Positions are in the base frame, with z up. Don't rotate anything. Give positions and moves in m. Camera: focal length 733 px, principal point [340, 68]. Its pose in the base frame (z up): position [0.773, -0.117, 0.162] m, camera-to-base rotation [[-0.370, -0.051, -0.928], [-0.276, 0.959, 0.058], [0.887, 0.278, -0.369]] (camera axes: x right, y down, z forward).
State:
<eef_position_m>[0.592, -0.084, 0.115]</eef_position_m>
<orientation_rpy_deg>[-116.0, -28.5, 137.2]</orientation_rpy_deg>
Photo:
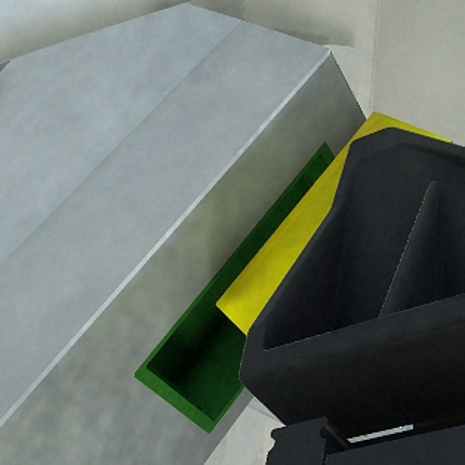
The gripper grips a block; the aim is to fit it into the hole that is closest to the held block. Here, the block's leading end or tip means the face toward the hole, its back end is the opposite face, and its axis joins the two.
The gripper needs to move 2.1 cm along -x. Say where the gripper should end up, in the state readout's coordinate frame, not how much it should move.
[0.571, -0.084, 0.115]
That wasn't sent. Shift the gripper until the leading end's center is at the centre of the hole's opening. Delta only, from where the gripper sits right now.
[0.005, 0.016, -0.011]
